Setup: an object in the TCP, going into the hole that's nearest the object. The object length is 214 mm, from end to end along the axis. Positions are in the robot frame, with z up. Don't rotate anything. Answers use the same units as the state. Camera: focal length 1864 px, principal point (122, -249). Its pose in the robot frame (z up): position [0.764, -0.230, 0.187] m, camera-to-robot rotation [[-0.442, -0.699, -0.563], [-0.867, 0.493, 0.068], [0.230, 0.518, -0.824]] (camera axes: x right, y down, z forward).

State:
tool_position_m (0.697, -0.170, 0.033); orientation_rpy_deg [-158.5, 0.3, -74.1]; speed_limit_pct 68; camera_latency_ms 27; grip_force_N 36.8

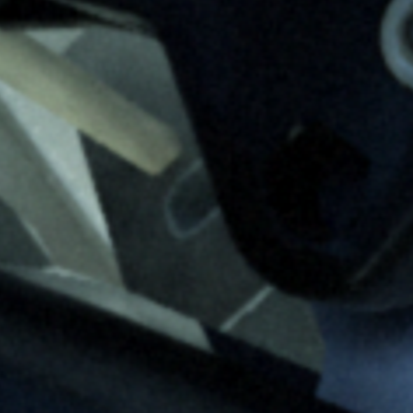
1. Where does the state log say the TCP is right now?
(0.697, -0.170, 0.033)
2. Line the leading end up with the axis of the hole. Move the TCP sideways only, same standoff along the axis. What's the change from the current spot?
(0.000, 0.000, 0.005)
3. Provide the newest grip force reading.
36.8 N
